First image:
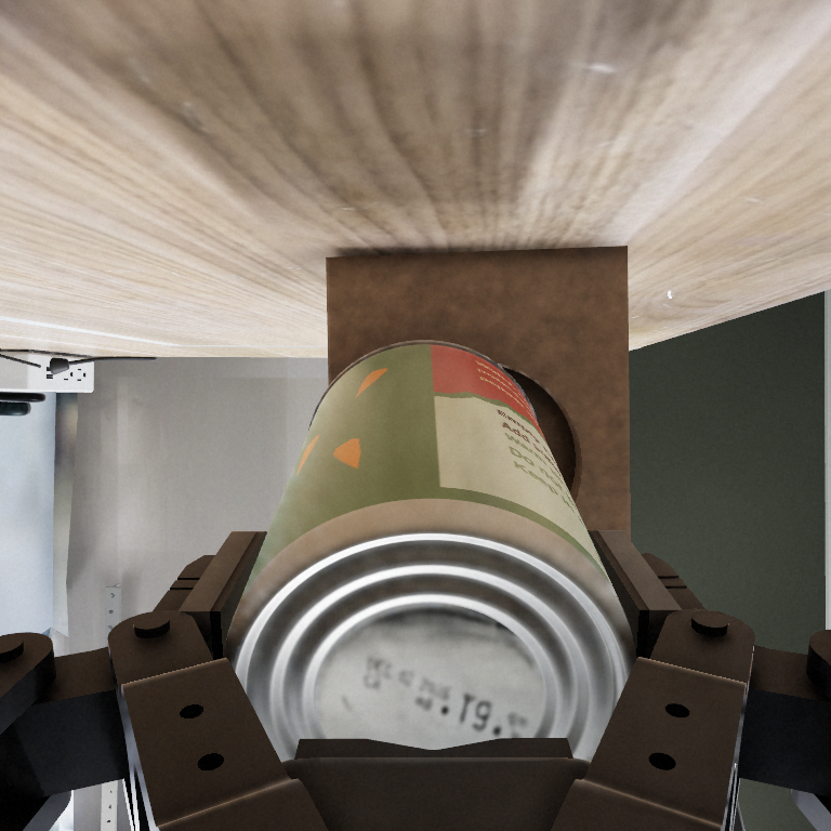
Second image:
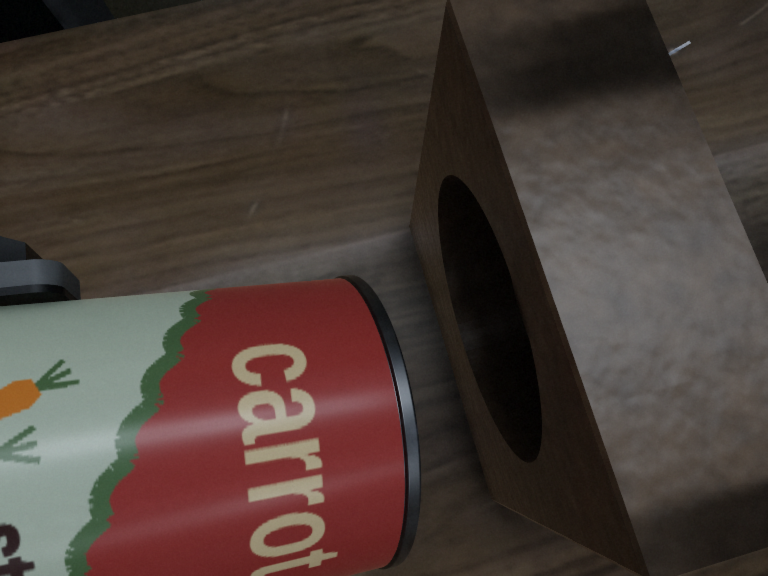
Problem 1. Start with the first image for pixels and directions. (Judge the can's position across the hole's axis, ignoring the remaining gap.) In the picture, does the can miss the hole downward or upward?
It misses upward in the picture.

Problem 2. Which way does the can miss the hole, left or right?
left

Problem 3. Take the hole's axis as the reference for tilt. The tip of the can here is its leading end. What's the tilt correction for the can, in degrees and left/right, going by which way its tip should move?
6° right

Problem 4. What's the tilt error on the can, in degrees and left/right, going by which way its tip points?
6° left

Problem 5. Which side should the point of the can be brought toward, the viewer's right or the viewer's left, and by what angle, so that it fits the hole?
The viewer's right, 6°

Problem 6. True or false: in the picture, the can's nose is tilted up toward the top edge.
True

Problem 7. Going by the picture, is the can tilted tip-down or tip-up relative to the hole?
tip-up
